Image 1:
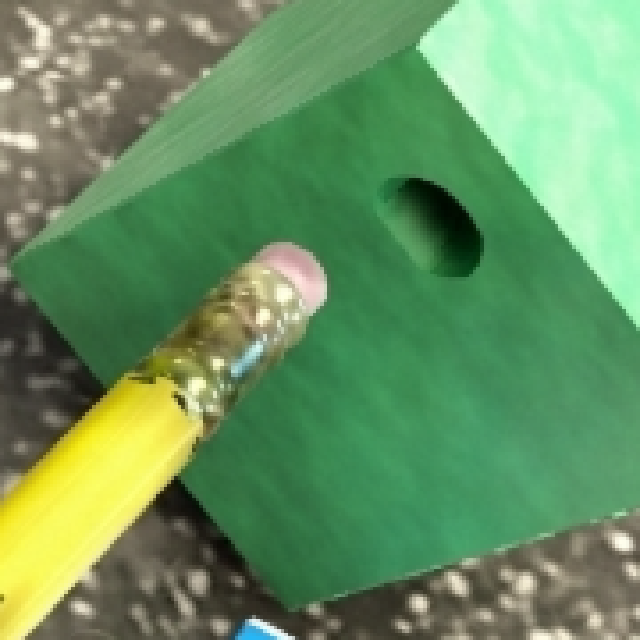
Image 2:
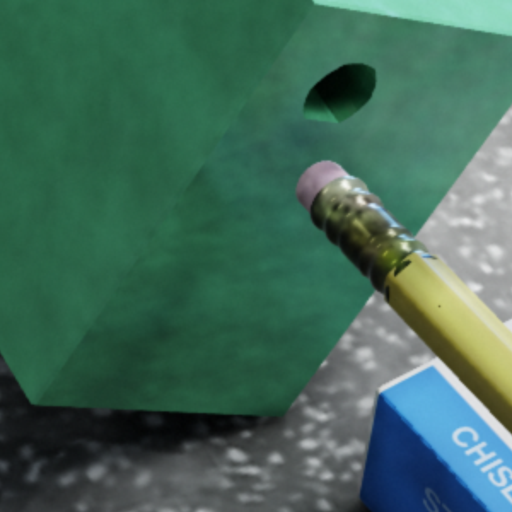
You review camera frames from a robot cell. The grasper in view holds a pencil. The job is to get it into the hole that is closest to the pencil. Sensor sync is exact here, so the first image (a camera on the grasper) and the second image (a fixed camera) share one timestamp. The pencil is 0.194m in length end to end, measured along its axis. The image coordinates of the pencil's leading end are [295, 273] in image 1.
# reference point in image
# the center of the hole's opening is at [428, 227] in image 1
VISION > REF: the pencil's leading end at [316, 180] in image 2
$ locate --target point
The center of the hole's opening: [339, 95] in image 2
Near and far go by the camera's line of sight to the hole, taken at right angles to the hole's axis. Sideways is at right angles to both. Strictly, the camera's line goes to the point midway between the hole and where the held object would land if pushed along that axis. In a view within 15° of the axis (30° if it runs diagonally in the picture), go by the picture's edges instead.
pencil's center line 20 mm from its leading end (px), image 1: [158, 415]
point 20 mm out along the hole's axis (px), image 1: [277, 388]
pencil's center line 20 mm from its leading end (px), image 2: [411, 279]
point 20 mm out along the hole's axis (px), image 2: [424, 214]
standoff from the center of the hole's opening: 7.2 mm
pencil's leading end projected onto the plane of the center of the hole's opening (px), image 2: [286, 138]
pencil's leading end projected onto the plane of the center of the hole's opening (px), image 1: [348, 218]
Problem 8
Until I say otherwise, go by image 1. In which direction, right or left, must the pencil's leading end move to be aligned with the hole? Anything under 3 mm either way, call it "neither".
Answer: right
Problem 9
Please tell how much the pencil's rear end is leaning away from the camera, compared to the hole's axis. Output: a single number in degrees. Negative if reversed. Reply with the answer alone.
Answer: -10
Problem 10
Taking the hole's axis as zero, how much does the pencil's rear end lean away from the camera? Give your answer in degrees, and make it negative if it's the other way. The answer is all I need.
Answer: -10
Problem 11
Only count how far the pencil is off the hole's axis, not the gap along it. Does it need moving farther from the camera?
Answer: No.
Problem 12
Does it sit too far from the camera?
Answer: Yes.
